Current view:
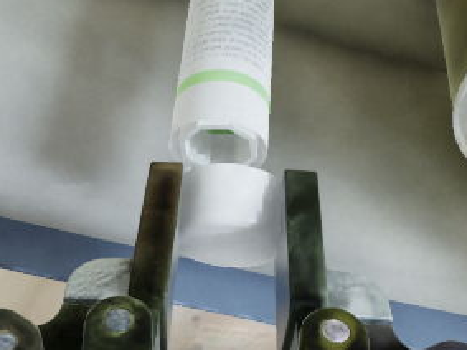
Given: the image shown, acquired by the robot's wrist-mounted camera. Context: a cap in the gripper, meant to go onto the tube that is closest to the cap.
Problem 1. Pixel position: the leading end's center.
(231, 190)
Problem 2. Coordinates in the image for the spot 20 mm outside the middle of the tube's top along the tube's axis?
(212, 219)
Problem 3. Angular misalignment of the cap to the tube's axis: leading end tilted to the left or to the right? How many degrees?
Right, 0.7°
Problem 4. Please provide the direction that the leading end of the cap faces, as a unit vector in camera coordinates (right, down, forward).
[0.08, -0.85, 0.52]
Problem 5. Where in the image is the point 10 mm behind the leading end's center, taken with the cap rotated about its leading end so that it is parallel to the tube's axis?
(228, 228)
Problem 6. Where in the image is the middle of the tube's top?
(218, 150)
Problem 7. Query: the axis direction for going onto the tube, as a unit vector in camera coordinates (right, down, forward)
[0.07, -0.80, 0.60]
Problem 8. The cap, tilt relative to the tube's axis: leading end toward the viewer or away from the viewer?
Toward
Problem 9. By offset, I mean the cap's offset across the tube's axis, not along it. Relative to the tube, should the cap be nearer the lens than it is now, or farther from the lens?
Farther
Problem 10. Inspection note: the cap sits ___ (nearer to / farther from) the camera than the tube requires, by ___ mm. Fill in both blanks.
Nearer to, 4.6 mm
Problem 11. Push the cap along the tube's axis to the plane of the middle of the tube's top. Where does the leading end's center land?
(234, 139)
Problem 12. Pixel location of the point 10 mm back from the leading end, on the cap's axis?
(228, 230)
